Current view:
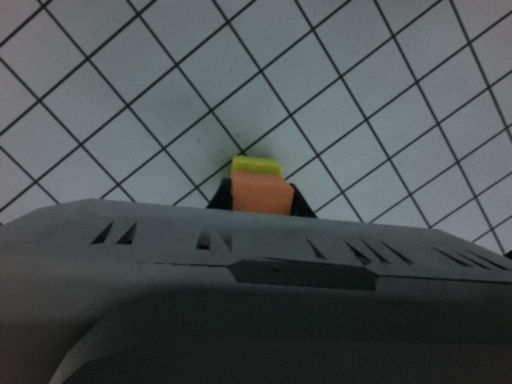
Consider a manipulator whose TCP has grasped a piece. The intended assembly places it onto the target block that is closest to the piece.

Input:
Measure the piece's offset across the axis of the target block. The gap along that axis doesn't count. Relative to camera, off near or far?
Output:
Far
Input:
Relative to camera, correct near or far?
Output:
Near
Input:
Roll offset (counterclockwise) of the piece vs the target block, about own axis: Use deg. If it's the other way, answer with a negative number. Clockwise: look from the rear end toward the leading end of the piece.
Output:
-1
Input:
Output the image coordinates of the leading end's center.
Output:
[254, 197]
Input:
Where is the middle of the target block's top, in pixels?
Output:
[254, 188]
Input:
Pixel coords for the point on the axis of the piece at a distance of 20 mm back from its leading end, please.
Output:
[257, 206]
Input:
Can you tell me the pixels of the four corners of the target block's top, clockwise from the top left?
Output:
[232, 161], [282, 166], [276, 214], [227, 210]
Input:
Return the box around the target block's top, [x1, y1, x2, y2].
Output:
[227, 161, 282, 214]
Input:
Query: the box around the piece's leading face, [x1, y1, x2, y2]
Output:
[226, 170, 282, 222]
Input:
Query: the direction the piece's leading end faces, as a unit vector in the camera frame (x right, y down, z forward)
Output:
[-0.11, -0.27, 0.96]
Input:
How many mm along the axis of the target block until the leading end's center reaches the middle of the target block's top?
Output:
Unclear at this size: probably 0 to 17 mm. A closer look would settle it.
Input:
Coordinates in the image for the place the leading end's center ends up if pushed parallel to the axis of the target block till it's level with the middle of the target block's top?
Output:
[253, 196]
